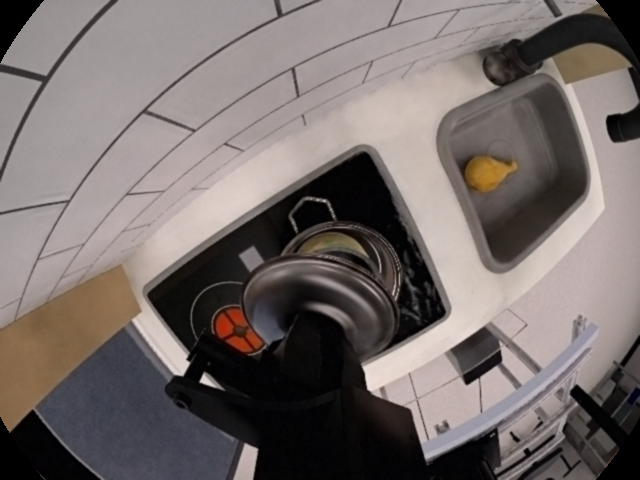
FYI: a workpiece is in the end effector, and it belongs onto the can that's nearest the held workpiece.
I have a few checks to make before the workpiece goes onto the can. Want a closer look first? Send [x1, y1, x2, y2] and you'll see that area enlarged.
[160, 200, 420, 460]
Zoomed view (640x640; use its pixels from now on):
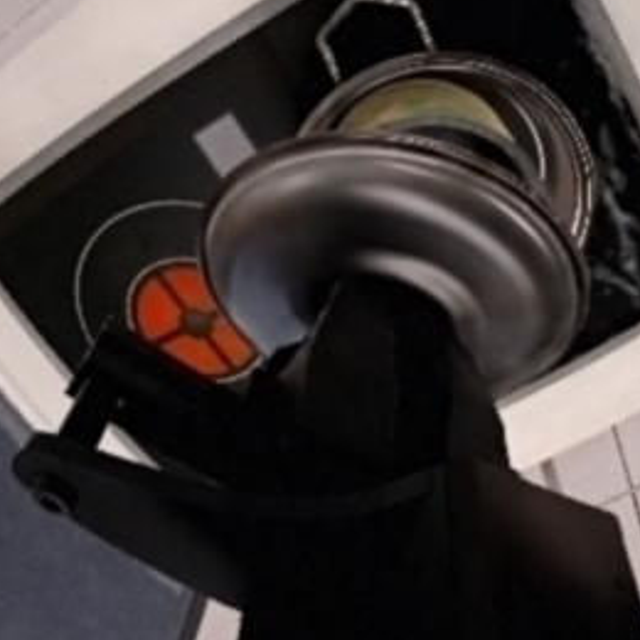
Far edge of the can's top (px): (436, 340)
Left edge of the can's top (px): (305, 244)
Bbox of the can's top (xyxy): [305, 115, 553, 340]
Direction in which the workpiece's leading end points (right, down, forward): [0.16, -0.49, 0.86]
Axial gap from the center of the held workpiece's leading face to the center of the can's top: 27.0 mm
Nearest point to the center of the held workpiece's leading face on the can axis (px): (438, 287)
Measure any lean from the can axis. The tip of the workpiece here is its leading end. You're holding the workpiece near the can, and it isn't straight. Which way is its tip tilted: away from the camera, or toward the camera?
toward
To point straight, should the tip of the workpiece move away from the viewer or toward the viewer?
away
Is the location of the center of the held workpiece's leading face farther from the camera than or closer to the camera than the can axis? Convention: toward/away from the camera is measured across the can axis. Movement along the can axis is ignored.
Farther
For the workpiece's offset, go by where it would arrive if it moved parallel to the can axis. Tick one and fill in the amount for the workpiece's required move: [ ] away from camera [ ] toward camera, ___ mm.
Toward camera, 1.7 mm
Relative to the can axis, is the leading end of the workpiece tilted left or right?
Right
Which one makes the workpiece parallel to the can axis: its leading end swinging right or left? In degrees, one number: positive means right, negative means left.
-10.7
